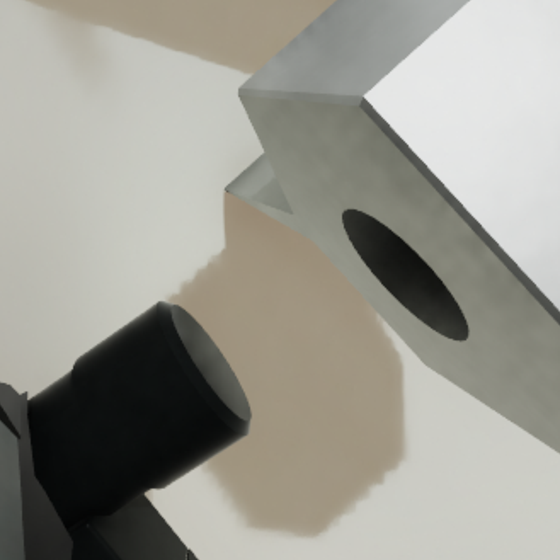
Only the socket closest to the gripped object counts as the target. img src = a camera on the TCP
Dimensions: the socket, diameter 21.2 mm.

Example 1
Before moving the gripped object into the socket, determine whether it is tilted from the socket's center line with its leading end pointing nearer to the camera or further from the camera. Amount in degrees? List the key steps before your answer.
If it were straight, the gripped object would be seen about 92° from end-on
It's seen about 102° from end-on
Its tail end leans 102 - 92 = 10° further from the camera, so its leading end points nearer to the camera
=> nearer, 10°
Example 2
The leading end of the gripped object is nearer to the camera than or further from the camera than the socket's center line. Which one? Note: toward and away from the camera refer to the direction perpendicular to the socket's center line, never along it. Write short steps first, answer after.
Leading end at x=212, y=361, socket at x=402, y=276
Gap along the axis ≈ 23.8 mm
Pushed straight in, it lands at x=375, y=215
Its miss has a component of 21.5 px nearer to the camera
Scale that way ≈ 2.43 px/mm
Offset = 21.5 / 2.43 = 8.8 mm
=> nearer
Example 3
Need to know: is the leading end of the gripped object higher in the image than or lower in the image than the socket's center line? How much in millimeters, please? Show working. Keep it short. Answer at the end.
Leading end at x=212, y=361, socket at x=402, y=276
Gap along the axis ≈ 23.8 mm
Pushed straight in, it lands at x=375, y=215
Its miss has a component of 63.0 px toward the top of the picture
Scale that way ≈ 8.71 px/mm
Offset = 63.0 / 8.71 = 7.2 mm
=> higher, 7.2 mm
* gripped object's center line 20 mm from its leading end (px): x=69, y=457
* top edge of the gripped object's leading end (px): x=168, y=295
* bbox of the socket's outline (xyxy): [342, 209, 468, 340]
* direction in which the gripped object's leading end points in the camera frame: [0.82, -0.55, -0.17]
